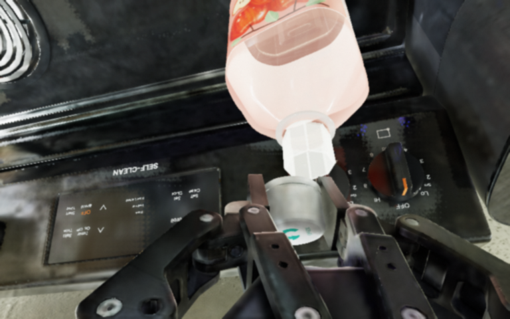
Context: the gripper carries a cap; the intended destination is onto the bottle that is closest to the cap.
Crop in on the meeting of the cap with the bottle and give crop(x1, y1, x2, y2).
crop(230, 90, 370, 230)
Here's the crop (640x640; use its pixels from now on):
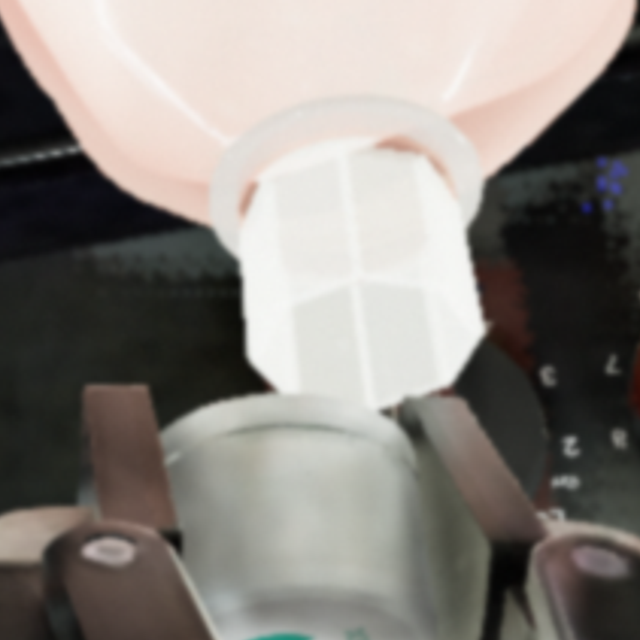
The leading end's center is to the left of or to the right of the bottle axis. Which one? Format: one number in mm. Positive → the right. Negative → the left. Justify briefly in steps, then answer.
Leading end at (275,467), bottle at (364,347)
Gap along the axis ≈ 9.1 mm
Pushed straight on, it lands at (269,402)
Its miss has a component of 100.3 px to the left
Scale that way ≈ 8.76 px/mm
Offset = 100.3 / 8.76 = 11.4 mm
=> -11.4
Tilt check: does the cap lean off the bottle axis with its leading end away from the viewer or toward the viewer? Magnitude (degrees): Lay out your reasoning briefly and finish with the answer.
If it were straight, the cap would be seen about 58° from end-on
It's seen about 59° from end-on
Its tail end leans 59 - 58 = 1° away from the viewer, so its leading end points toward the viewer
=> toward, 1 degree
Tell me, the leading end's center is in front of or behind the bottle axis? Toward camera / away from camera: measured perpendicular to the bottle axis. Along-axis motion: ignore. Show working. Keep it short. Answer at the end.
Leading end at (275,467), bottle at (364,347)
Gap along the axis ≈ 9.1 mm
Pushed straight on, it lands at (269,402)
Its miss has a component of 44.6 px away from the viewer
Scale that way ≈ 5.05 px/mm
Offset = 44.6 / 5.05 = 8.8 mm
=> behind
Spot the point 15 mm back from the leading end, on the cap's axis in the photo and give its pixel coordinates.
(287,586)
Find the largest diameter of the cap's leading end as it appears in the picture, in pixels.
275 px
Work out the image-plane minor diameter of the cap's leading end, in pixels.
144 px
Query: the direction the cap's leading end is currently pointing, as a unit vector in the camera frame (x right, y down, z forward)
[-0.02, -0.79, 0.61]
